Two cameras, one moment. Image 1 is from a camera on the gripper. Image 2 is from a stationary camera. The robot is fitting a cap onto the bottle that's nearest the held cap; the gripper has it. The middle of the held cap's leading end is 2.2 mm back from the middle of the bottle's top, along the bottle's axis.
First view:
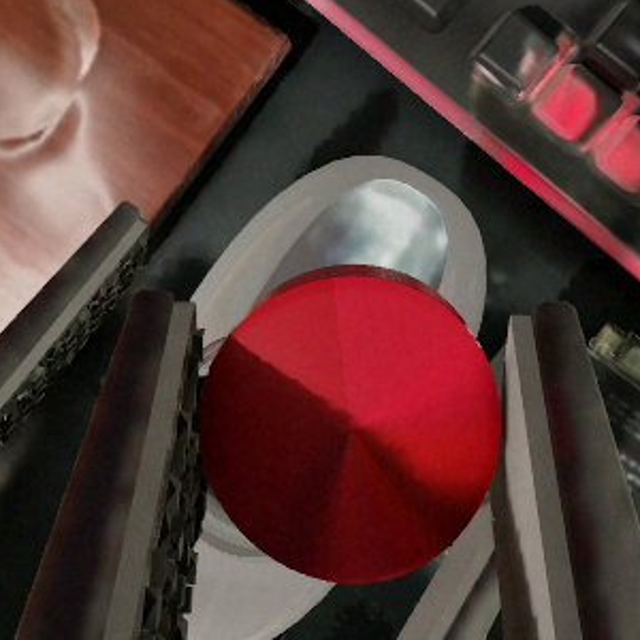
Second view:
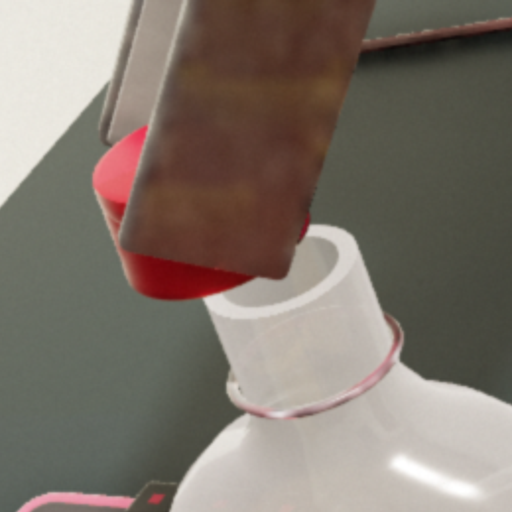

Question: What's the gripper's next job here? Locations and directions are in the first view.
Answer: Shift the cap 11 mm left and 8 mm down in the image. Then push it straight on.
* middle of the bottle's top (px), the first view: (253, 470)
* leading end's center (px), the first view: (352, 403)
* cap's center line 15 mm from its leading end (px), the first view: (351, 425)
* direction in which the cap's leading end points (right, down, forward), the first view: [-0.01, 0.03, 1.00]
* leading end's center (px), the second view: (217, 245)
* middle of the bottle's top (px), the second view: (279, 271)
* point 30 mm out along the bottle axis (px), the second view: (216, 106)
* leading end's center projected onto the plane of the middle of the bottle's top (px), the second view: (222, 257)
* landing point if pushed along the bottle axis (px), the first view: (352, 400)
